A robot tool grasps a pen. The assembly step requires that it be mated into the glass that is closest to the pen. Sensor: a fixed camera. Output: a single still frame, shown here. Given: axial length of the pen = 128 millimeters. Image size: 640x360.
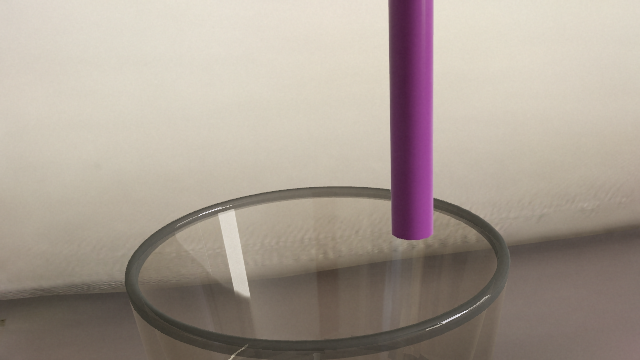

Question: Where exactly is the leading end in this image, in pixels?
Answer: (412, 231)
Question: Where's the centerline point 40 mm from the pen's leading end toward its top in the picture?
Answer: (410, 35)
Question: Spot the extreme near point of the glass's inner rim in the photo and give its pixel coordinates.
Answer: (308, 339)
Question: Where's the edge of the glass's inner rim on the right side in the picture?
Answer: (497, 242)
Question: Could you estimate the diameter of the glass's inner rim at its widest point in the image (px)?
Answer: 363 px
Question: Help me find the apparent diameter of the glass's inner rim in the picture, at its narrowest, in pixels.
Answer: 149 px
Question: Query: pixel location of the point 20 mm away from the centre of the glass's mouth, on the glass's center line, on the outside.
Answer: (311, 167)
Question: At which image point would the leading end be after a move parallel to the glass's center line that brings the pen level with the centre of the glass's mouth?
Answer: (413, 287)
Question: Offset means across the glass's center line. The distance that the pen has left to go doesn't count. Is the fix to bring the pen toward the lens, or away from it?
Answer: Away from the lens, 21 mm.
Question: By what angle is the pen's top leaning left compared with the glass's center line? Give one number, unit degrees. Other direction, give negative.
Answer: -1
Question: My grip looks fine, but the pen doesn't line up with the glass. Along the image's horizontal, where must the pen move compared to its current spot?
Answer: To the left of it.
